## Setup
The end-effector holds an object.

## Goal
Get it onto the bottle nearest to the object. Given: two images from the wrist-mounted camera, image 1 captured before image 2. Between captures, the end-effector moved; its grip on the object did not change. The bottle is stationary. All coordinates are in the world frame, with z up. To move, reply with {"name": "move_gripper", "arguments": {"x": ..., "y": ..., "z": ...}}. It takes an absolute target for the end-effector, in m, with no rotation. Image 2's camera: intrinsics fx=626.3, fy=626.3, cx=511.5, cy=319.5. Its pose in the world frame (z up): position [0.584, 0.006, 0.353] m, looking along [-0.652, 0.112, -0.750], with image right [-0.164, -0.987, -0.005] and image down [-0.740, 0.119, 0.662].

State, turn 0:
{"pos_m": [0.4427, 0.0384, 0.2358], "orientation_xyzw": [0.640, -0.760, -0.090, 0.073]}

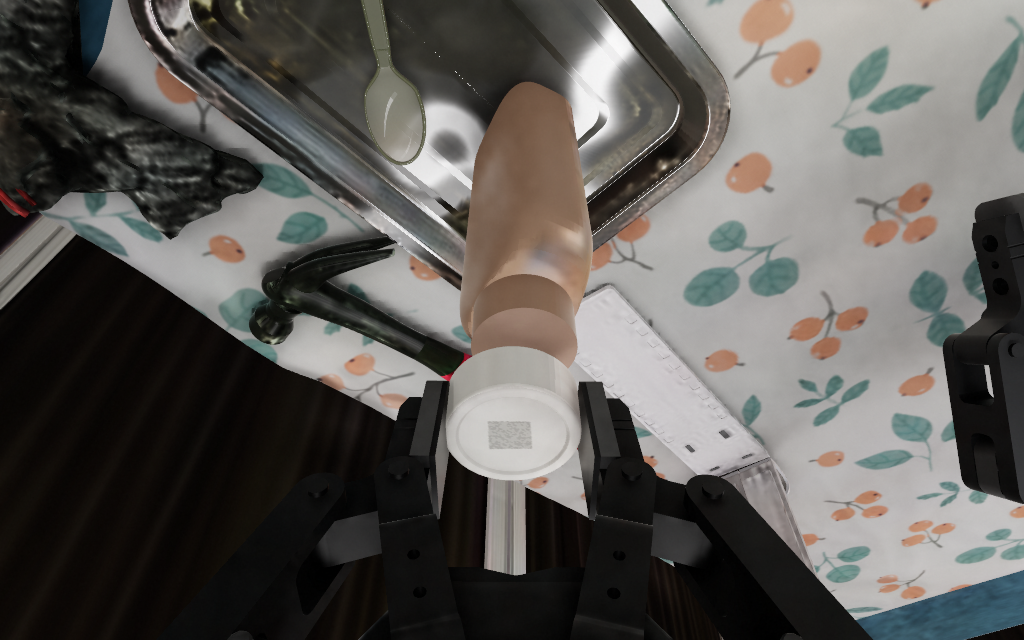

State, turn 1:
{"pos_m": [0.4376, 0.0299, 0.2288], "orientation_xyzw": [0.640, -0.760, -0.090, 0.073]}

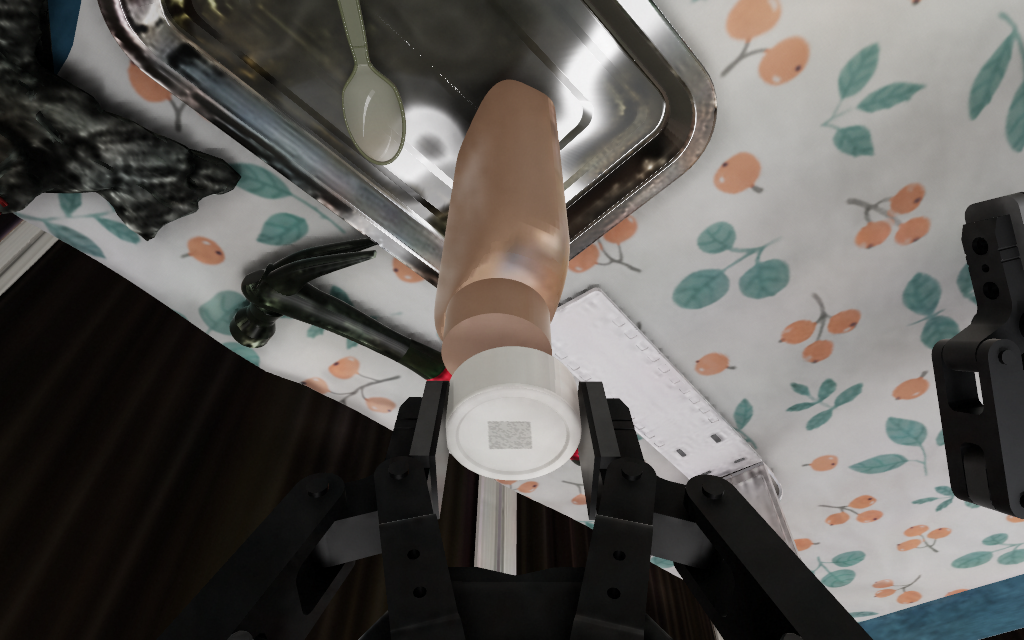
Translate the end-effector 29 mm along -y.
{"name": "move_gripper", "arguments": {"x": 0.4376, "y": 0.0009, "z": 0.2288}}

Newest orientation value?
[0.640, -0.760, -0.090, 0.073]

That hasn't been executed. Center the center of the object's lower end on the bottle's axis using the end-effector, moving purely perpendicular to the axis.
{"name": "move_gripper", "arguments": {"x": 0.4421, "y": 0.0345, "z": 0.2288}}
